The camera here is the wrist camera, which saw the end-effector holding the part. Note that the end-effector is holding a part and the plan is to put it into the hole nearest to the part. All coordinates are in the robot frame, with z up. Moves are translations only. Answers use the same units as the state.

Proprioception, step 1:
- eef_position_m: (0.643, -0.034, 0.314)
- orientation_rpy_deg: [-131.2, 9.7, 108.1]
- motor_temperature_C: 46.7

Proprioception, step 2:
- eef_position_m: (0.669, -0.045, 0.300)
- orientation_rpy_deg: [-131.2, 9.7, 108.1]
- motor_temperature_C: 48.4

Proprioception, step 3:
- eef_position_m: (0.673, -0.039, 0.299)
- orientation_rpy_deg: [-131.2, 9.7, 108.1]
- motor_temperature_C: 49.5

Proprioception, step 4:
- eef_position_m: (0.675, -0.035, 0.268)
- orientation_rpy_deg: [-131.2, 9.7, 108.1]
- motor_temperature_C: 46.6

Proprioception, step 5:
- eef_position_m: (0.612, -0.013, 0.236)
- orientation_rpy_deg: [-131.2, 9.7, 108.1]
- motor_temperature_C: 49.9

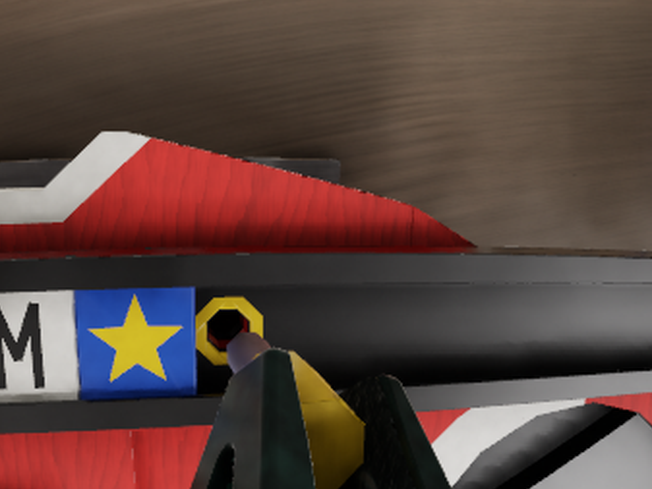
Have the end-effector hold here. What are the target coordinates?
(0.612, -0.013, 0.236)
